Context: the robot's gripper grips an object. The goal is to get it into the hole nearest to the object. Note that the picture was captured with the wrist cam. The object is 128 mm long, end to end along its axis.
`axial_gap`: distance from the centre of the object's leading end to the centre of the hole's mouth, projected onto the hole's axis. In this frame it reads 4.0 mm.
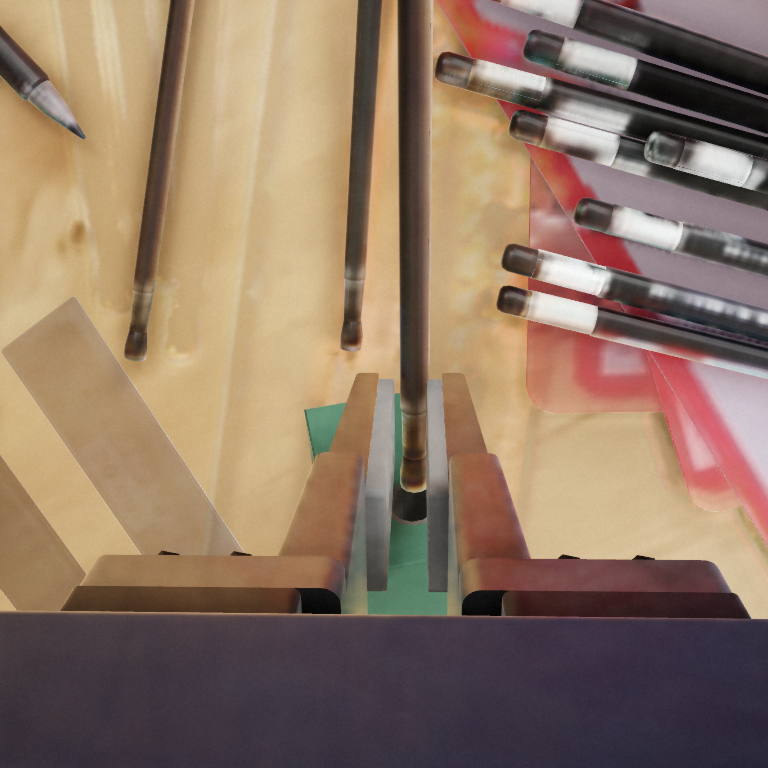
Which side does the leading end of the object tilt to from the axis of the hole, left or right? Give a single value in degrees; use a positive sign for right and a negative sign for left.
-1
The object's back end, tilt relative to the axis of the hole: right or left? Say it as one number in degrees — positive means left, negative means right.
-1
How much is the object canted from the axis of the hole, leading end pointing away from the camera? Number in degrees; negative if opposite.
-13
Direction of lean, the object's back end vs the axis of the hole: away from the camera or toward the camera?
Away
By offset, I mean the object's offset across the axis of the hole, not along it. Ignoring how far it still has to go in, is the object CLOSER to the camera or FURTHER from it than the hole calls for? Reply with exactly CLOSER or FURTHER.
FURTHER
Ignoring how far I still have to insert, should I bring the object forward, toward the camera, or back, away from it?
I should bring it forward.
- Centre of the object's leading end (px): [414, 483]
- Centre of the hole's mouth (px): [412, 503]
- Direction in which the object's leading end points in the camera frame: [0.02, 0.85, 0.52]
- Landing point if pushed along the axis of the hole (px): [414, 495]
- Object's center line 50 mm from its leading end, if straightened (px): [410, 296]
